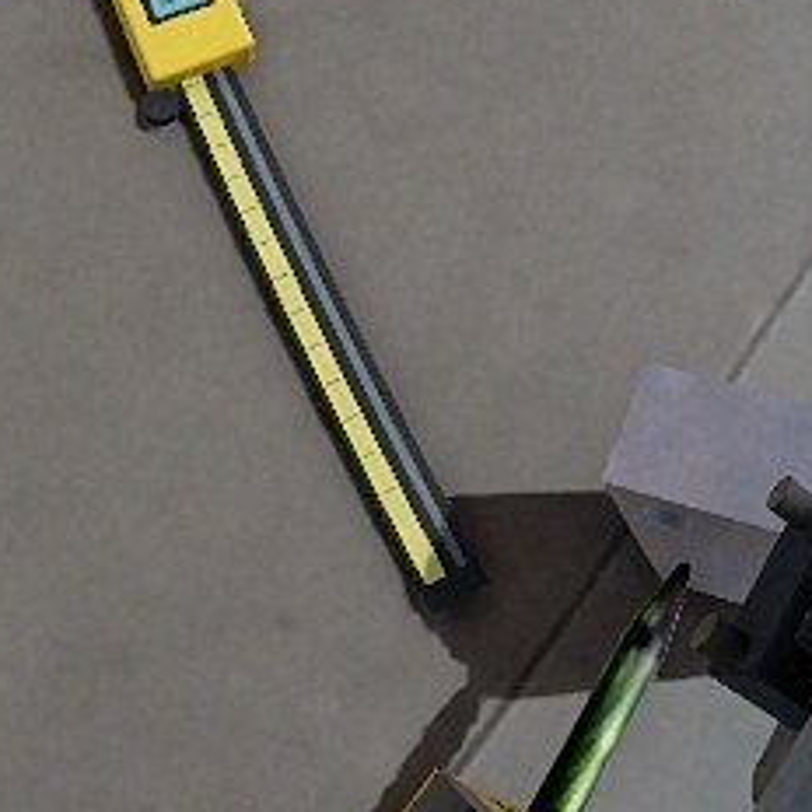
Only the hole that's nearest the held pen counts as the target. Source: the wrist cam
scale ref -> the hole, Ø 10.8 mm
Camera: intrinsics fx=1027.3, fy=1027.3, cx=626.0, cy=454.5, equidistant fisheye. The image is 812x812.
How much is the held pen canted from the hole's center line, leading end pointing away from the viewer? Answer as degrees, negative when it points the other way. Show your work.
If it were straight, the held pen would be seen about 77° from end-on
It's seen about 68° from end-on
Its tail end leans 77 - 68 = 9° toward the viewer, so its leading end points away from the viewer
Final answer: 9
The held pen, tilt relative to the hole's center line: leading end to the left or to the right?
Right
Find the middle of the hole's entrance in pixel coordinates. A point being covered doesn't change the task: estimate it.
x=667, y=518
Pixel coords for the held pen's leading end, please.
x=687, y=561
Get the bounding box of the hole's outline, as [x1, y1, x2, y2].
[642, 507, 691, 529]
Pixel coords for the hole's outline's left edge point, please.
x=642, y=509
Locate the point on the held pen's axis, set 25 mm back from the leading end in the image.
x=634, y=663
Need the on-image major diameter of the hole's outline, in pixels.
52
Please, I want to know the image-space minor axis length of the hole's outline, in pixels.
13
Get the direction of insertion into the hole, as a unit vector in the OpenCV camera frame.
[0.35, -0.89, 0.30]
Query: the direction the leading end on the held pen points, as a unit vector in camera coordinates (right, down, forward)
[0.45, -0.78, 0.44]
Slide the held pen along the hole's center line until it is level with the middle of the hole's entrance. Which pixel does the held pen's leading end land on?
x=697, y=534
